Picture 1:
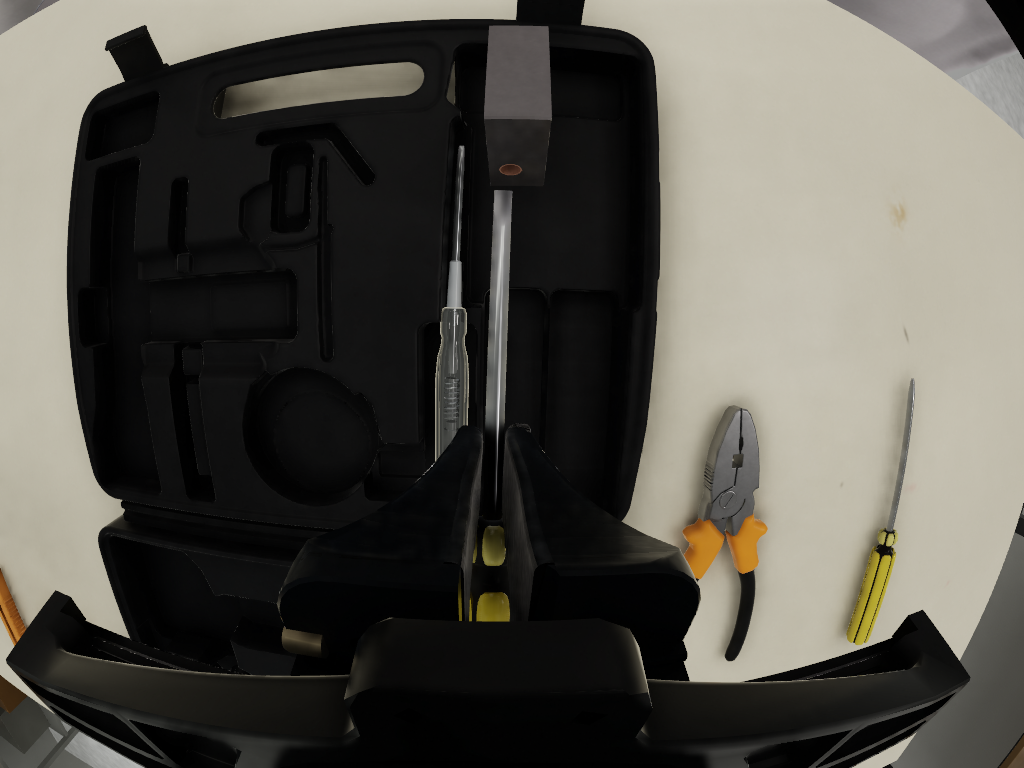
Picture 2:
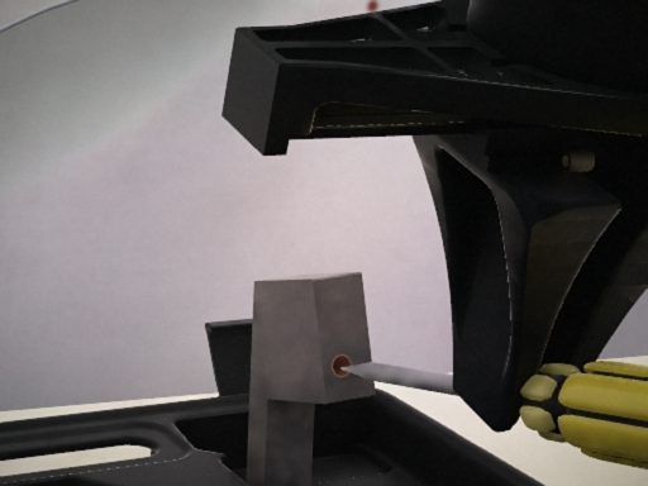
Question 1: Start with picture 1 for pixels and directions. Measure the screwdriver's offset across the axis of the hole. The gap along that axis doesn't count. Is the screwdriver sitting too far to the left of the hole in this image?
Yes
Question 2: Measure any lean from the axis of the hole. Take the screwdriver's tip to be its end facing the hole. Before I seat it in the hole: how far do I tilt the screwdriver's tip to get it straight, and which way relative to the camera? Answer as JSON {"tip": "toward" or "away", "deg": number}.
{"tip": "away", "deg": 3}
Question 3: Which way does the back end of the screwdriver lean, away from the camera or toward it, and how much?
Away from the camera, 3 degrees.
